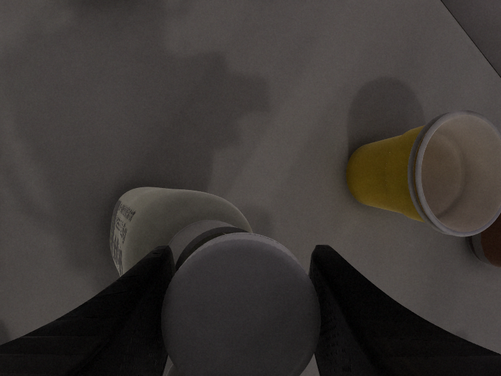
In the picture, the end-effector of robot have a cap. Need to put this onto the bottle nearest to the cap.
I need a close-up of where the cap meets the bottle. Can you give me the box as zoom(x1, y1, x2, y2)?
zoom(100, 156, 320, 376)
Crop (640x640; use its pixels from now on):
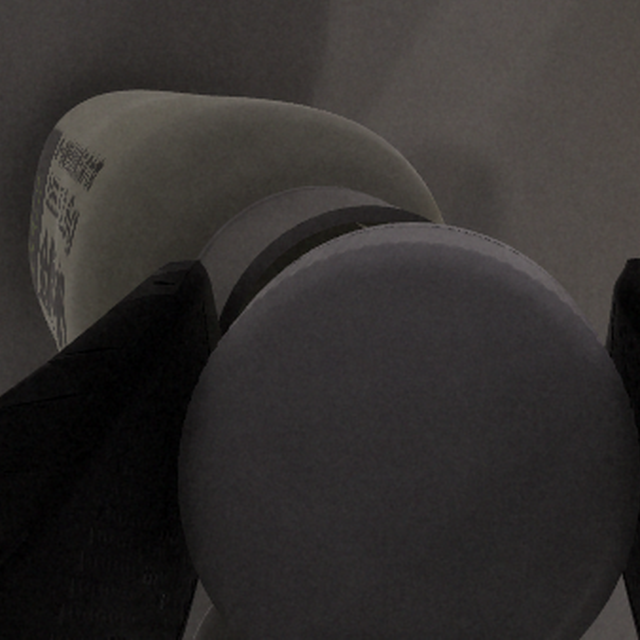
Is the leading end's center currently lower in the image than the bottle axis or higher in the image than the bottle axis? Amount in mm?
Lower, 3 mm
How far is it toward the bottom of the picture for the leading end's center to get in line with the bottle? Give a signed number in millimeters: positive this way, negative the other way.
-3
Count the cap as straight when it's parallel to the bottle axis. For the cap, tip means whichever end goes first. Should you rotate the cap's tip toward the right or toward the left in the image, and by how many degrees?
Toward the left, 22°
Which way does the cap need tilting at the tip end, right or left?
Left
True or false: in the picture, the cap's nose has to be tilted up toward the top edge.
True
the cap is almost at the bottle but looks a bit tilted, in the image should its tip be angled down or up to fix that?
its tip should be angled up.
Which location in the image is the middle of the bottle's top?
[363, 359]
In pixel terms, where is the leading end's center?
[413, 427]
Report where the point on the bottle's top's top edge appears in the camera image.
[363, 204]
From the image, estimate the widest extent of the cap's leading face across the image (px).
413 px
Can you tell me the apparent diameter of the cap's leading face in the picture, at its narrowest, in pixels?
406 px
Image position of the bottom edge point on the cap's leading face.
[413, 635]
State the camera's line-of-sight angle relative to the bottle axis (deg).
23°
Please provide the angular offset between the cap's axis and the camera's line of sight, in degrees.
14°
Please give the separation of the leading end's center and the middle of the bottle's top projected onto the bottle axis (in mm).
17 mm
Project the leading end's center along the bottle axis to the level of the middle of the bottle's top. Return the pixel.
[358, 384]
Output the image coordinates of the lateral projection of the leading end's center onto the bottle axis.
[419, 399]
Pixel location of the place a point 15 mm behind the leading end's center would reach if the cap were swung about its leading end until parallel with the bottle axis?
[477, 477]
